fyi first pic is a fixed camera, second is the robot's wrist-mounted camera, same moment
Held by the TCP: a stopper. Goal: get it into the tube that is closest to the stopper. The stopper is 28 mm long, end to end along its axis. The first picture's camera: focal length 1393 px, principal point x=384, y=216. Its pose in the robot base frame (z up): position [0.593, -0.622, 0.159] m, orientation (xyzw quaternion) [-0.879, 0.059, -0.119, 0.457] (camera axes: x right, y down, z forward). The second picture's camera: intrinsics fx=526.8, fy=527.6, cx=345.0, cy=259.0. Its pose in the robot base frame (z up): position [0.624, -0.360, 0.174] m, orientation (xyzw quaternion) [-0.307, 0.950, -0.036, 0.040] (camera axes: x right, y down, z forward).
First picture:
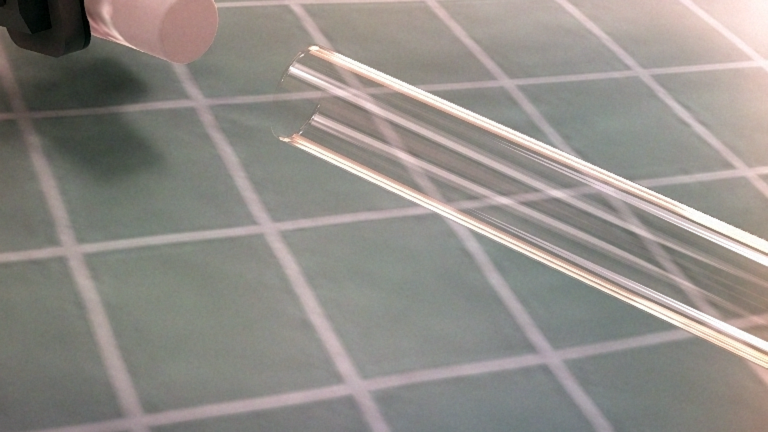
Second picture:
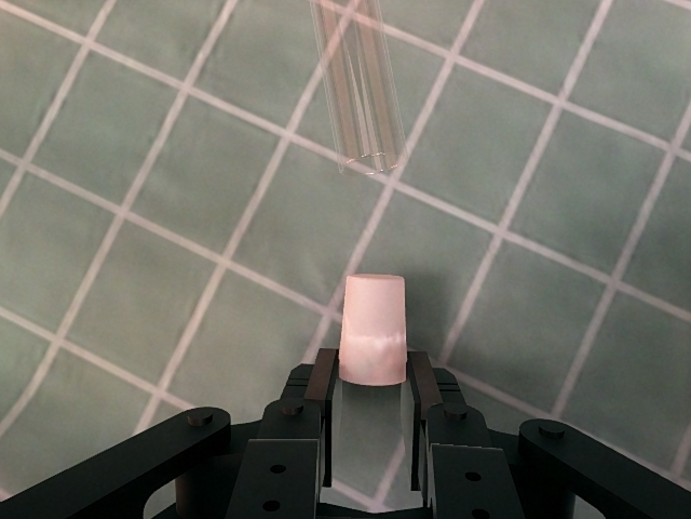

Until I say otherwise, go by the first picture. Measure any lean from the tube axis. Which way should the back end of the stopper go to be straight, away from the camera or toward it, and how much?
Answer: Toward the camera, 14.2 degrees.

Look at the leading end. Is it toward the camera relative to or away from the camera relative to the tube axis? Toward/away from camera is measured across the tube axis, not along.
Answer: away

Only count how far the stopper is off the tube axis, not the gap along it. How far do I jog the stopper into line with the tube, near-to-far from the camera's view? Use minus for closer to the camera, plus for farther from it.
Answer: -4 mm

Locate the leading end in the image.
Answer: x=190, y=27

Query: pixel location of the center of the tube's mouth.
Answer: x=299, y=92

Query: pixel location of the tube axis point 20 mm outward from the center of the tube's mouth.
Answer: x=216, y=54

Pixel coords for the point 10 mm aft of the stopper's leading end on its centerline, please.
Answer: x=159, y=13

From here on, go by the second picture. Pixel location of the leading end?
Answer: x=375, y=275

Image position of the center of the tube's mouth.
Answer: x=373, y=165

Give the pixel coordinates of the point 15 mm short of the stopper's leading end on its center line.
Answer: x=373, y=329

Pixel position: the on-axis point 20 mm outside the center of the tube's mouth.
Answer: x=386, y=235

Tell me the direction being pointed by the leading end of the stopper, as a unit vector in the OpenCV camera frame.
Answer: [0.03, -1.00, -0.04]

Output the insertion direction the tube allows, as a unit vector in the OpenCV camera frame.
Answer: [-0.17, -0.98, 0.10]

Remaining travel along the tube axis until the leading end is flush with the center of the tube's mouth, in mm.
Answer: 31 mm

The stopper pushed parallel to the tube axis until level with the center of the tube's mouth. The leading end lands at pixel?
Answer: x=356, y=169

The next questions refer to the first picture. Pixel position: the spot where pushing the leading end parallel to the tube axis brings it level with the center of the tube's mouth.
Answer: x=314, y=83
